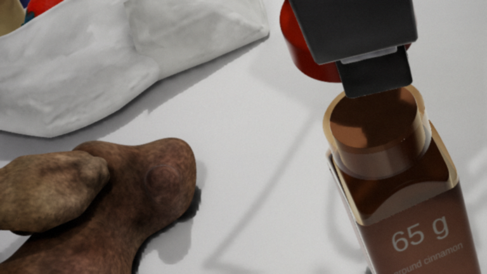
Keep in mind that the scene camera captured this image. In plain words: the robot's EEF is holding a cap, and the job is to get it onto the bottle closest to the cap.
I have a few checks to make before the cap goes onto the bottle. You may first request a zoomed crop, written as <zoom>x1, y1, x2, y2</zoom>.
<zoom>190, 0, 450, 260</zoom>
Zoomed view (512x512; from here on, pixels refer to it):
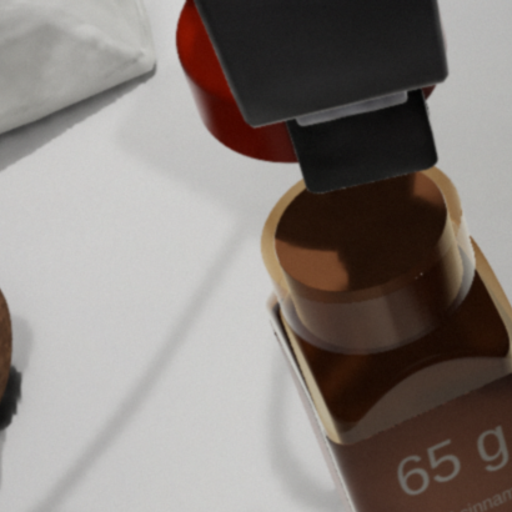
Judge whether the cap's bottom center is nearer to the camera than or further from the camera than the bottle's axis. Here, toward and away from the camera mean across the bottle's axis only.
further
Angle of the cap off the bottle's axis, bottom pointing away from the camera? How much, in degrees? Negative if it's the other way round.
5
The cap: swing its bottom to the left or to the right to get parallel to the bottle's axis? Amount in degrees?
0 deg
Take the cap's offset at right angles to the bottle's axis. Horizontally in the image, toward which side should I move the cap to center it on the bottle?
The left.
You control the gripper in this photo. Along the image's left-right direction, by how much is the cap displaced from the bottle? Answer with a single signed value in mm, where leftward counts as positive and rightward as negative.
-1.6 mm
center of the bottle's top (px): (358, 224)
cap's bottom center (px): (318, 67)
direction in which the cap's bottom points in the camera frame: [0.31, 0.61, 0.73]
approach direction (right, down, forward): [0.33, 0.67, 0.67]
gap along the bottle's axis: 35.9 mm
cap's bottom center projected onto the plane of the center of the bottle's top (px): (363, 210)
